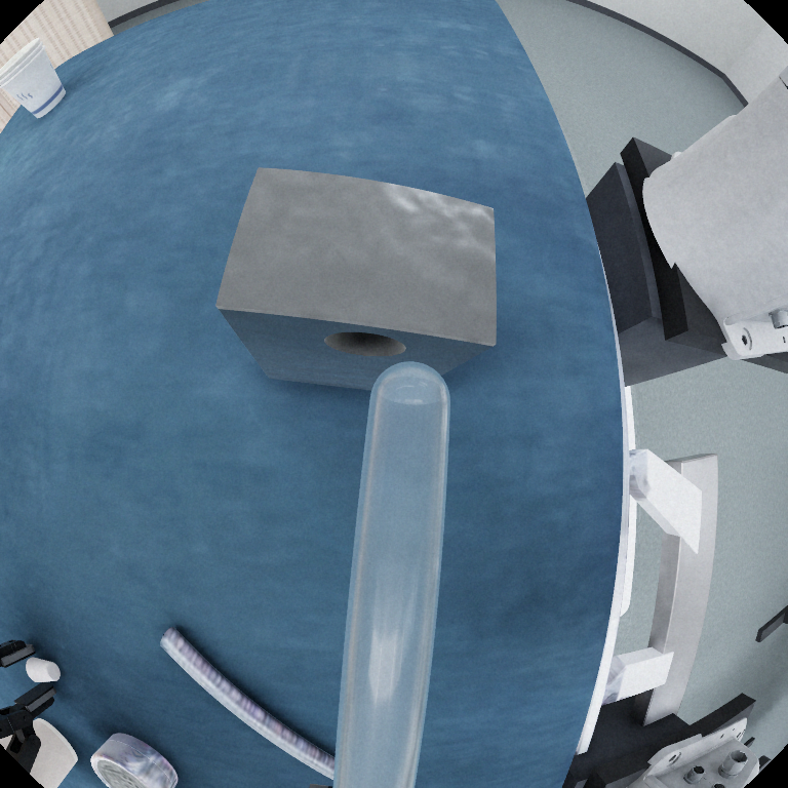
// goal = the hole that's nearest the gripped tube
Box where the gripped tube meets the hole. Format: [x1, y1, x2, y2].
[160, 280, 570, 690]
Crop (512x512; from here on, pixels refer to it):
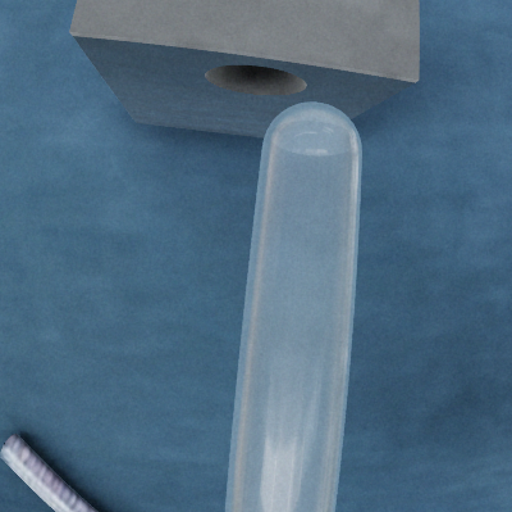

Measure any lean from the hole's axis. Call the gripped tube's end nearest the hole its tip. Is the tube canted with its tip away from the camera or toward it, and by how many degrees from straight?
Tip away from the camera, 13°

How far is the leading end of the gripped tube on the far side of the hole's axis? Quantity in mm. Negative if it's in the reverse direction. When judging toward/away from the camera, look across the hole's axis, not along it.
2.9
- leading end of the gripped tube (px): [315, 107]
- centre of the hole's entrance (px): [255, 81]
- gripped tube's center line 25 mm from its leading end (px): [306, 219]
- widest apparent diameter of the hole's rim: 102 px
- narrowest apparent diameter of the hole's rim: 28 px
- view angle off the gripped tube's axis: 63°
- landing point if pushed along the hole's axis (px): [316, 91]
